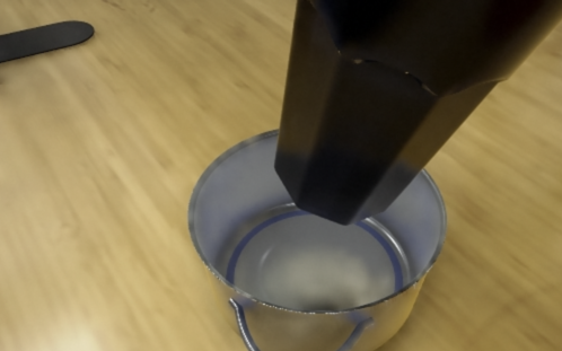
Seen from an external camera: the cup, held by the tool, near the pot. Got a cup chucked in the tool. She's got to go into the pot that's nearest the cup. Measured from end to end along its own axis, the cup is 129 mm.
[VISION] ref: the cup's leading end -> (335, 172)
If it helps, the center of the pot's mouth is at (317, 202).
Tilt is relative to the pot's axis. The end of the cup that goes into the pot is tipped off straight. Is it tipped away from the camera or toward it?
away
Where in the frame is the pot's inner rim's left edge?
(194, 195)
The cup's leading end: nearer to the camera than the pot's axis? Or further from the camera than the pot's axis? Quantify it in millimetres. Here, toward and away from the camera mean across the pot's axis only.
Further, 7.8 mm
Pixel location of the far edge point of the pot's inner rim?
(323, 127)
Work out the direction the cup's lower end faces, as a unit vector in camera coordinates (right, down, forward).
[-0.24, 0.42, 0.88]
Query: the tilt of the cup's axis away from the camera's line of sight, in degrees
42°
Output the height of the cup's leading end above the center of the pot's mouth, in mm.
11.2 mm
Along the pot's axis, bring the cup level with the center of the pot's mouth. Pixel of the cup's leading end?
(334, 191)
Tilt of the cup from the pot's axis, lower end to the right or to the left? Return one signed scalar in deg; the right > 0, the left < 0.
-13
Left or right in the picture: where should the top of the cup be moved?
Left
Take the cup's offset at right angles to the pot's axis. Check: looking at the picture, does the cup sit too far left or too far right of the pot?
Too far right
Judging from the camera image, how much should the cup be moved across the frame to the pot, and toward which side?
7.1 mm toward the left
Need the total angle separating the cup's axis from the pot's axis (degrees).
16°
